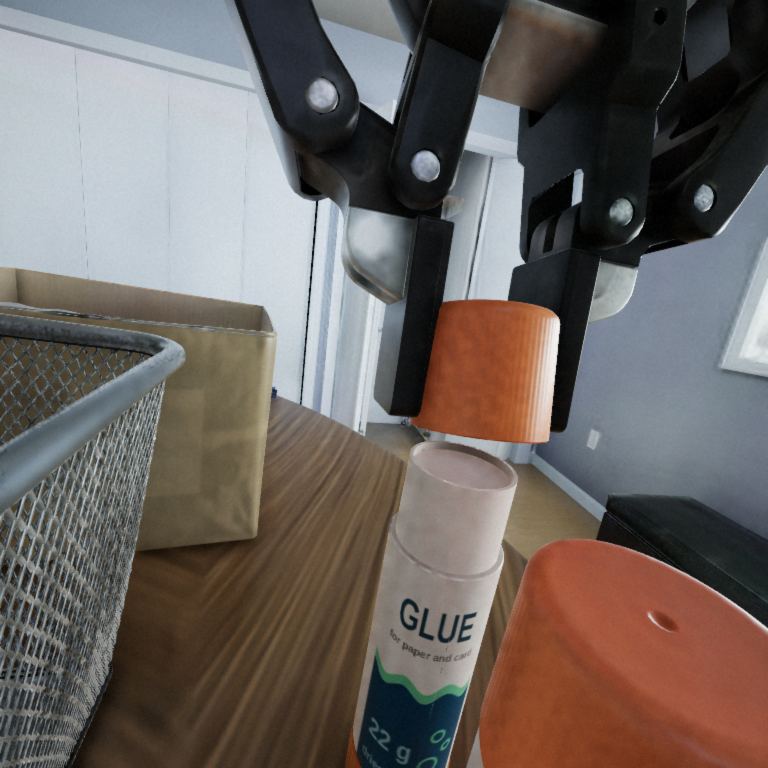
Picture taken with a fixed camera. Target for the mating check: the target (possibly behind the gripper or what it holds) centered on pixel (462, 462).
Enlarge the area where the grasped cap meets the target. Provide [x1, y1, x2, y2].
[310, 200, 670, 560]
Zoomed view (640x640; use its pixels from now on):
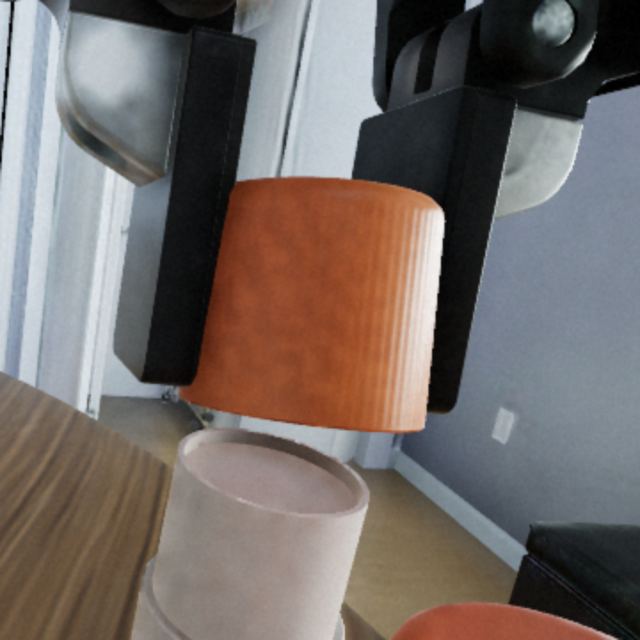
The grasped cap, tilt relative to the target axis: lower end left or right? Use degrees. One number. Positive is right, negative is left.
7
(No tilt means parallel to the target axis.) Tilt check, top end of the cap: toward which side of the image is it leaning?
Left
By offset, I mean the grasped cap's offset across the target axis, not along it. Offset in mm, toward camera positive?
3.1 mm
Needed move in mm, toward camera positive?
-3.1 mm
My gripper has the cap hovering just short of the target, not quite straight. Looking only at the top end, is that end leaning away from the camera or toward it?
Away from the camera.
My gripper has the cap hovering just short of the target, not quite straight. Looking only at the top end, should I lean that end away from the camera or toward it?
Toward the camera.
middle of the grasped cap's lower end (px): (295, 409)
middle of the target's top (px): (271, 466)
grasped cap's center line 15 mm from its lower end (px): (308, 283)
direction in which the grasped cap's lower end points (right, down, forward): [-0.11, 0.99, 0.00]
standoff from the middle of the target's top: 9.0 mm
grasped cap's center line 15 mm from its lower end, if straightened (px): (324, 285)
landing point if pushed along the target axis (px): (279, 478)
